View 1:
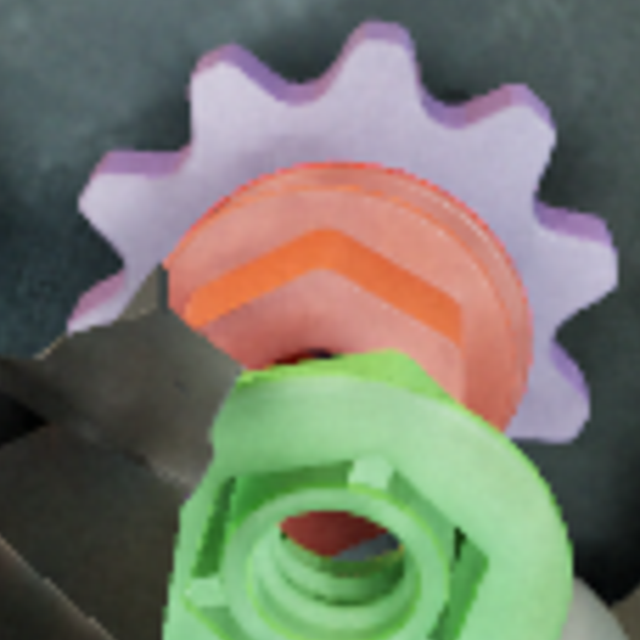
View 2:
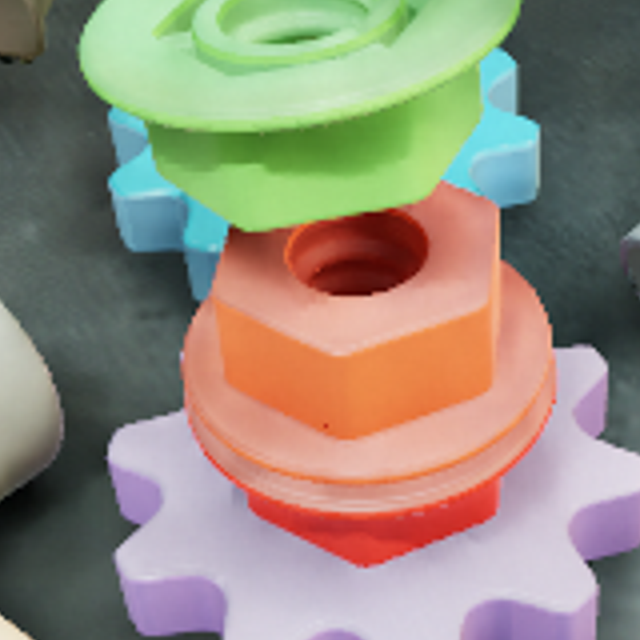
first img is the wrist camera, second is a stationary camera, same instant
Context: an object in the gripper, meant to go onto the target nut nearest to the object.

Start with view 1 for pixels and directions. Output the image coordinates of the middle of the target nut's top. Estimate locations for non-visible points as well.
[316, 420]

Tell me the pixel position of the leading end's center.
[347, 492]

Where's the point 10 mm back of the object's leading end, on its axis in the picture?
[335, 565]

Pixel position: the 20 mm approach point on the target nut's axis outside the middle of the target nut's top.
[304, 527]

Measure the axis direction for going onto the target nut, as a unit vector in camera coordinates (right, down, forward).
[0.06, -0.21, 0.98]

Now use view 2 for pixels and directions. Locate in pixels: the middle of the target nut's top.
[358, 246]

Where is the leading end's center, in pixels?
[320, 144]

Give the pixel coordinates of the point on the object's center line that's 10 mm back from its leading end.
[301, 33]

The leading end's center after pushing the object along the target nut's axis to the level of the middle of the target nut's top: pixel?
[332, 262]

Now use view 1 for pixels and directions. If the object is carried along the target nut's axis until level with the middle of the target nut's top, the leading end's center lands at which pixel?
[351, 427]

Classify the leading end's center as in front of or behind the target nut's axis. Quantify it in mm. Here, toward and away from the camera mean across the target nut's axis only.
0.4 mm behind

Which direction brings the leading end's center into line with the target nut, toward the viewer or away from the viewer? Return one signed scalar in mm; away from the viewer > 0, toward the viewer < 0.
-0.4

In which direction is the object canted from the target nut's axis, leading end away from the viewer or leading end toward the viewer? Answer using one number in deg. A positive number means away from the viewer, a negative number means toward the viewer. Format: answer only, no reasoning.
-7

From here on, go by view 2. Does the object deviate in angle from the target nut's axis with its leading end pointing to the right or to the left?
Right
